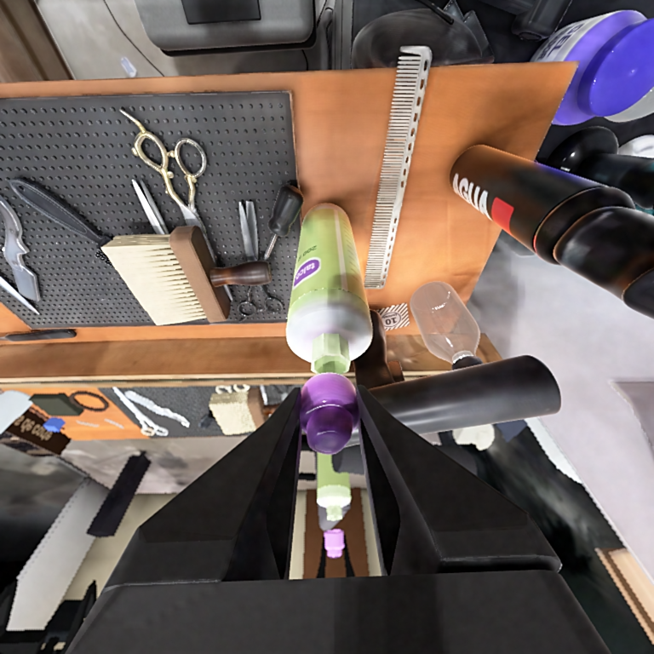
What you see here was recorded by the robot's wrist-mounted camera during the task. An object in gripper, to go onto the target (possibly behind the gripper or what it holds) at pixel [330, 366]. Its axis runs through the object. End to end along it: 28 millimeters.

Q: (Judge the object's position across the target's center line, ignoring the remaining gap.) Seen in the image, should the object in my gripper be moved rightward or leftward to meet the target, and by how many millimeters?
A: Rightward, 2 mm

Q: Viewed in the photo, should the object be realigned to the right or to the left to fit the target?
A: Right

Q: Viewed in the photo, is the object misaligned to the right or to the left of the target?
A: Left

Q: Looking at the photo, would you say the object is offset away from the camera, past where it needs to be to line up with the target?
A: Yes

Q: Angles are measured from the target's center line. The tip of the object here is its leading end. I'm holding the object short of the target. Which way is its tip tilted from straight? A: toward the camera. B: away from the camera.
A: B
